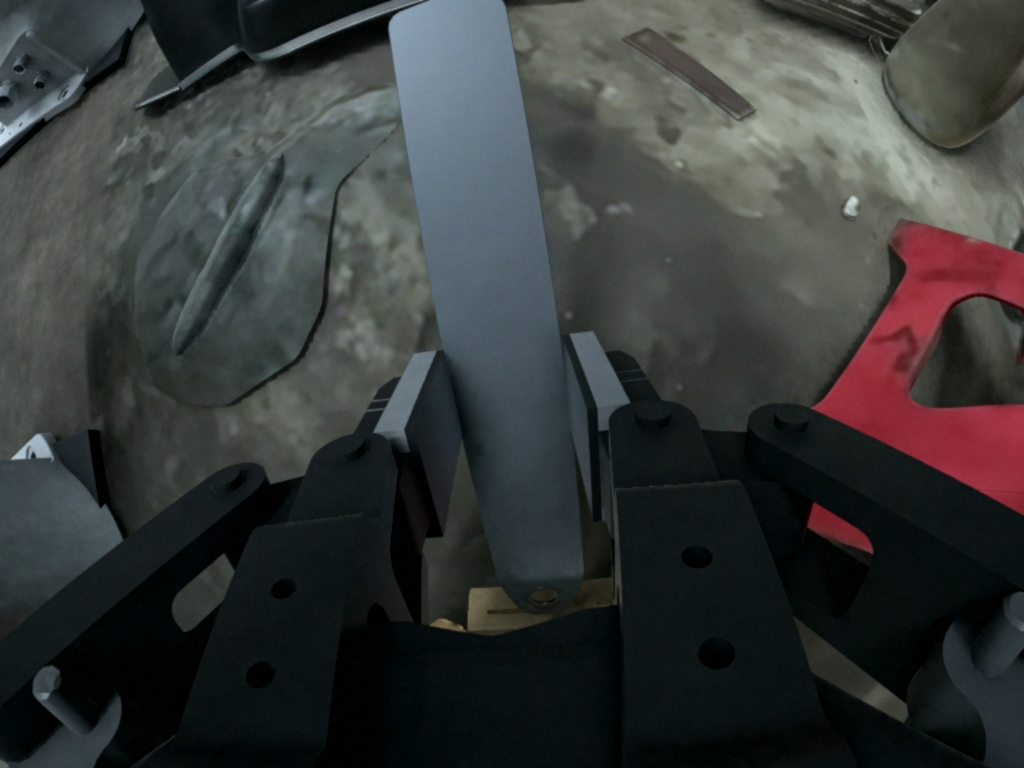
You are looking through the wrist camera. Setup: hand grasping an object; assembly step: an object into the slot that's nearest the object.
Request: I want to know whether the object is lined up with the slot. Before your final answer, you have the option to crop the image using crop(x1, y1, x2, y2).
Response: crop(430, 410, 710, 690)
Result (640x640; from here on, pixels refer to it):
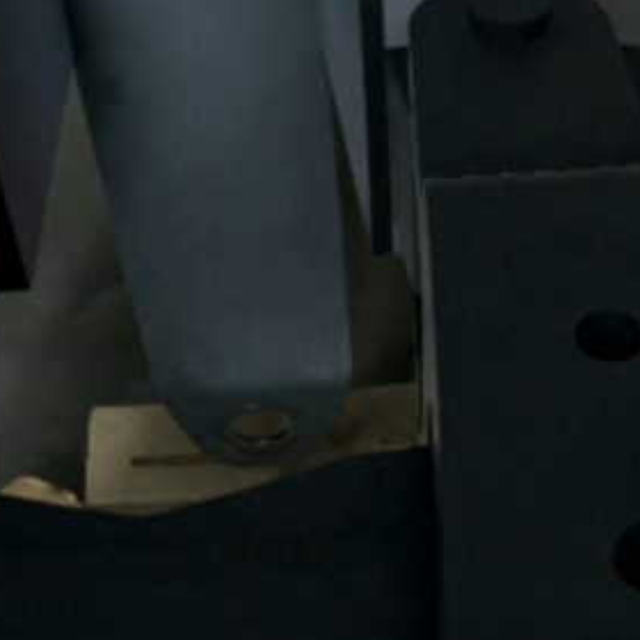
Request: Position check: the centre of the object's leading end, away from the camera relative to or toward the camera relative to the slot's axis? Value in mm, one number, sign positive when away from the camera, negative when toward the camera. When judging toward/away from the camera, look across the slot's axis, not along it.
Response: -2.9
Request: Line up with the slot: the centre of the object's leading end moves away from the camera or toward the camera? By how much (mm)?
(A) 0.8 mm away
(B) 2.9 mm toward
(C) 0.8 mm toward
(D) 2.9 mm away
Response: D
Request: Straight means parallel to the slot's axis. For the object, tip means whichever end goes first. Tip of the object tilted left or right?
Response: Right
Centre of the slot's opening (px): (206, 458)
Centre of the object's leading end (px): (268, 464)
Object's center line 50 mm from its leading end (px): (227, 227)
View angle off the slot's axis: 34.8°
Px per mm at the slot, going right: 6.8
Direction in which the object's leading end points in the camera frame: [0.14, 0.87, 0.48]
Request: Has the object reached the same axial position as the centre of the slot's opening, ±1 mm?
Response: Yes
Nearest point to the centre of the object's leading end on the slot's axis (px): (206, 455)
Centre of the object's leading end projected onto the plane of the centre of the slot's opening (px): (268, 467)
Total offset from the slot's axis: 9.4 mm
